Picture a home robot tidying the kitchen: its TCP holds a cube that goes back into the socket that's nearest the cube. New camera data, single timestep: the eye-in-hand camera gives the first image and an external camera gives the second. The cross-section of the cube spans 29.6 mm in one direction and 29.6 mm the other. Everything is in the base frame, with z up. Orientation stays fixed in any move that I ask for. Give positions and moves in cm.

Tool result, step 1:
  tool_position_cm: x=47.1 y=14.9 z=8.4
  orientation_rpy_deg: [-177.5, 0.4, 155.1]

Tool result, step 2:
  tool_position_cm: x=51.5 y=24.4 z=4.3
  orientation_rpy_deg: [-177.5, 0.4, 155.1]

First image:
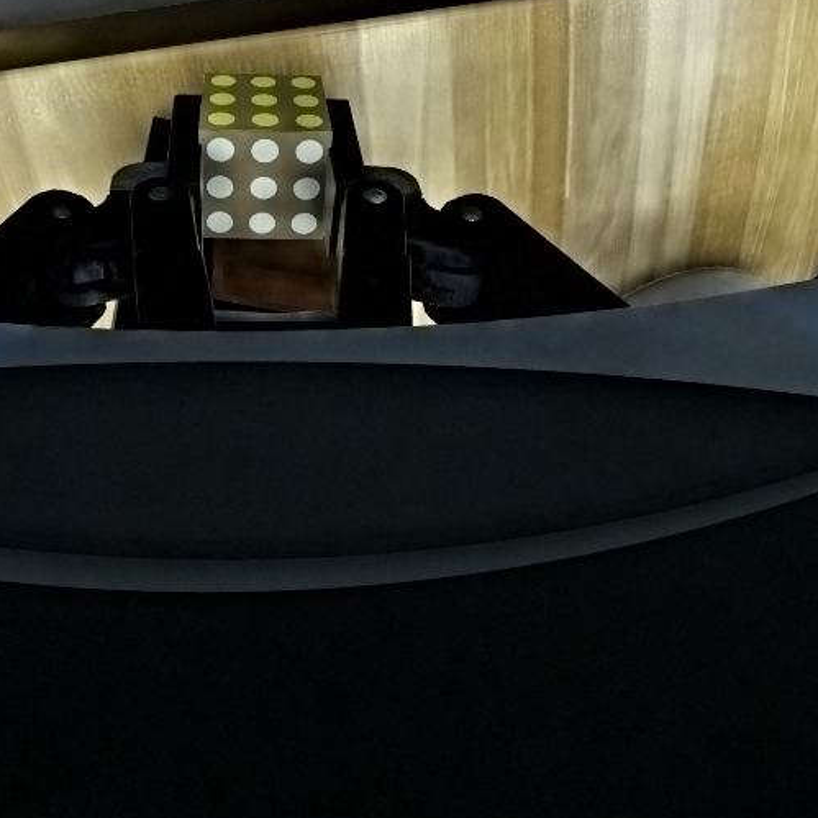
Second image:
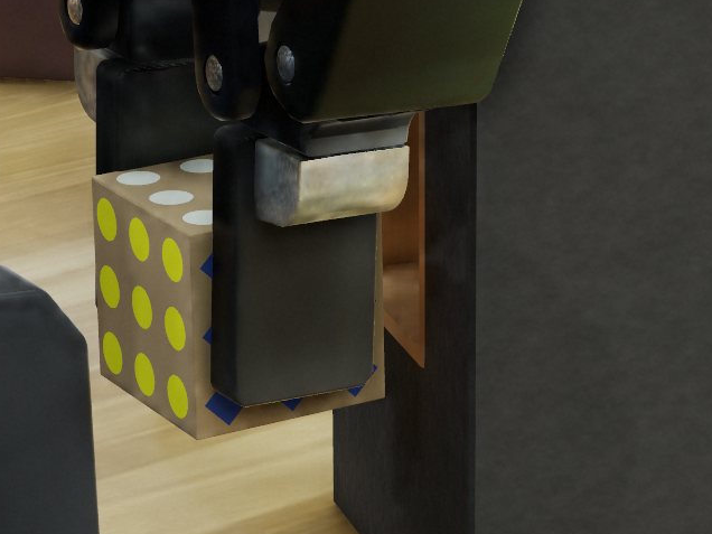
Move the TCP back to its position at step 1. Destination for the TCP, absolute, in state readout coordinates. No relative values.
x=47.1 y=14.9 z=8.4
